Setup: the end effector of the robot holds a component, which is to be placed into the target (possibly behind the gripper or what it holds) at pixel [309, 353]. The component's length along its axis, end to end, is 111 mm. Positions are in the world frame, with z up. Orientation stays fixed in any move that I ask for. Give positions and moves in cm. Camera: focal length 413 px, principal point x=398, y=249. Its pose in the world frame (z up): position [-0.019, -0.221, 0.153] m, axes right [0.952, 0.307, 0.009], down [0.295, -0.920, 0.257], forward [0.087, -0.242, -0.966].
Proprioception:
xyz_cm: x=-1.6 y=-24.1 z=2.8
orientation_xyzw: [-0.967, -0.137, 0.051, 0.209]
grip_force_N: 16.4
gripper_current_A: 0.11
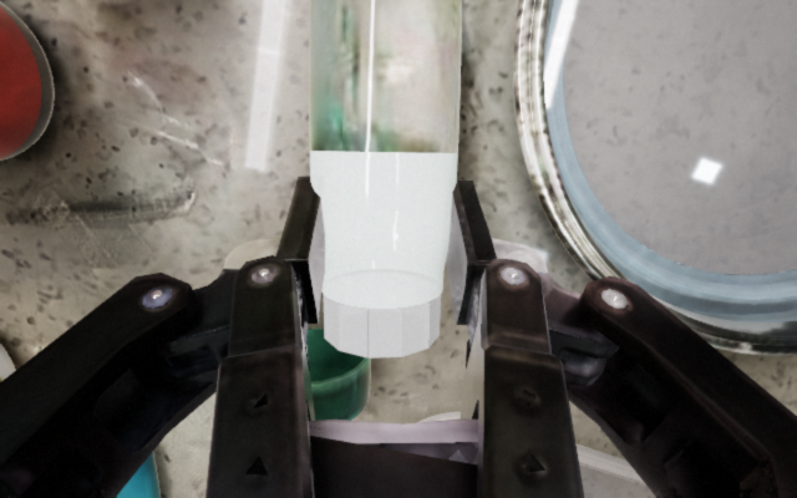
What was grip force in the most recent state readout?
16.4 N
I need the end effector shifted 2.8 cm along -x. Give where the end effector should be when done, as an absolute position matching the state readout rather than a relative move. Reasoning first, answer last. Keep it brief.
Now at x=-1.6 y=-24.1 z=2.8
Move by x=-2.8 y=0.0 z=0.0
x: -1.6 - 2.8 = -4.4
y: -24.1 + 0.0 = -24.1
z: 2.8 + 0.0 = 2.8
=> x=-4.4 y=-24.1 z=2.8
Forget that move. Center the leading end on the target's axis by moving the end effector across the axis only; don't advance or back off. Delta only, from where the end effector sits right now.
x=-2.4 y=-0.7 z=-0.8
